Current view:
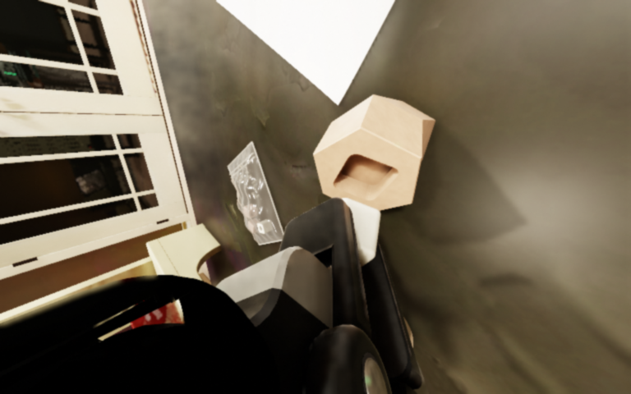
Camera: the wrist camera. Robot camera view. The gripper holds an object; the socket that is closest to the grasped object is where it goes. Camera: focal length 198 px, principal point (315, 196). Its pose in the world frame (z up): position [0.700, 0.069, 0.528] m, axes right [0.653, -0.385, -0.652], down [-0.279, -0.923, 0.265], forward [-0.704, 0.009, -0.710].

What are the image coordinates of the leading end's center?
(351, 216)

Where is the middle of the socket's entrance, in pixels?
(362, 179)

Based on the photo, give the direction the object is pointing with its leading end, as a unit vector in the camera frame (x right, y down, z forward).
[0.32, -0.66, 0.68]

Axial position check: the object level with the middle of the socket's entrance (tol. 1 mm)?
No

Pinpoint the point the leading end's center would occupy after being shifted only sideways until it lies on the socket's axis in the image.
(351, 216)

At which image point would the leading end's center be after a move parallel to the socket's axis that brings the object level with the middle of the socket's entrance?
(362, 179)

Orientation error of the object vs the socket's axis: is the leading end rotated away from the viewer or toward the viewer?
Away

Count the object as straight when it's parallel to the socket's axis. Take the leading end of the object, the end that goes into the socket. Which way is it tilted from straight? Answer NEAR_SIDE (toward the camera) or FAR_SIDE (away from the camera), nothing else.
FAR_SIDE

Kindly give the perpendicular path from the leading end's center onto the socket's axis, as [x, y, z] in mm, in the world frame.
[0.1, -0.1, -0.1]

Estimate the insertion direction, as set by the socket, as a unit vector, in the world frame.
[-0.01, 0.54, -0.84]

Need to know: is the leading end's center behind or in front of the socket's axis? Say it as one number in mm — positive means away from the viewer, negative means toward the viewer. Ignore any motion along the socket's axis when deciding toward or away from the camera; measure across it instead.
0

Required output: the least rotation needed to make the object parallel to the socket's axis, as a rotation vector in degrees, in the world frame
[3, -4, -3]

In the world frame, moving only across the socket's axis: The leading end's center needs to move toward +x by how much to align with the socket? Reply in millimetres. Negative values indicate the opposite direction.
0
